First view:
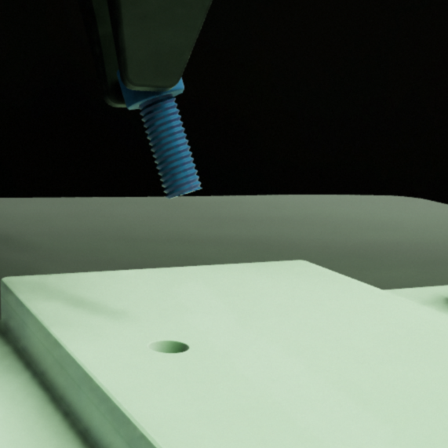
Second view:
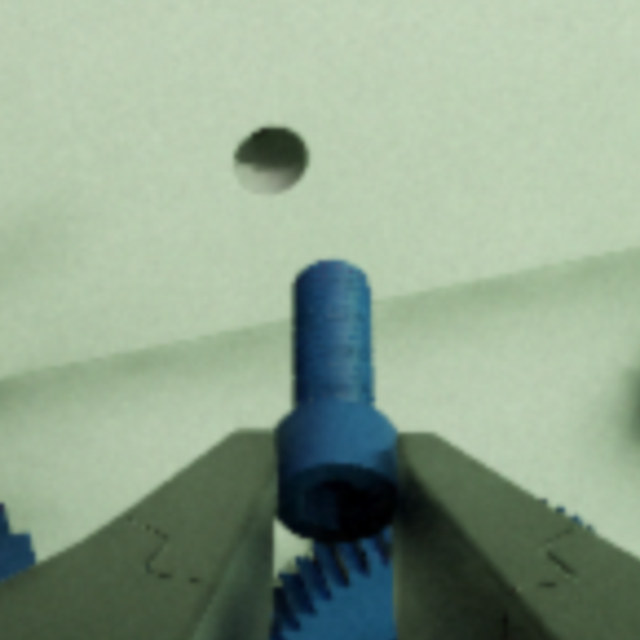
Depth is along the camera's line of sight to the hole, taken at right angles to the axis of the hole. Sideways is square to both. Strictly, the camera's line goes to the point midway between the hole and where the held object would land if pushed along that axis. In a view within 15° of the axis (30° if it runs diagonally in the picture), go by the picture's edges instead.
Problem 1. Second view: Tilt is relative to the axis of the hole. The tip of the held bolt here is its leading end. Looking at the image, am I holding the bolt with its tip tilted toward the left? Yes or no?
No
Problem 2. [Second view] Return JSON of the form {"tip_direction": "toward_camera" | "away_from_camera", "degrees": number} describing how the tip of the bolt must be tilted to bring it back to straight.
{"tip_direction": "away_from_camera", "degrees": 9}
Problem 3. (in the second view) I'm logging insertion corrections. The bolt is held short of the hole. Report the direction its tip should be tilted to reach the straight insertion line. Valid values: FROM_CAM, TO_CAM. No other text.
FROM_CAM
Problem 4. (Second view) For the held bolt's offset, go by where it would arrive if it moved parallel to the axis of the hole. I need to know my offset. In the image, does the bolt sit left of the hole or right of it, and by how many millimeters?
Left of it, 0.7 mm
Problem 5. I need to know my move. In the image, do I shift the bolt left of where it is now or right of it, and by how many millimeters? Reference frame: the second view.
Right of it, 0.7 mm
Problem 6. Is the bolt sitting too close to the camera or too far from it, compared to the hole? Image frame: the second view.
Too close
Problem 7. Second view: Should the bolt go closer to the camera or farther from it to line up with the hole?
Farther
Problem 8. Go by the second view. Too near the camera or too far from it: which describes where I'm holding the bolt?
Too near the camera.
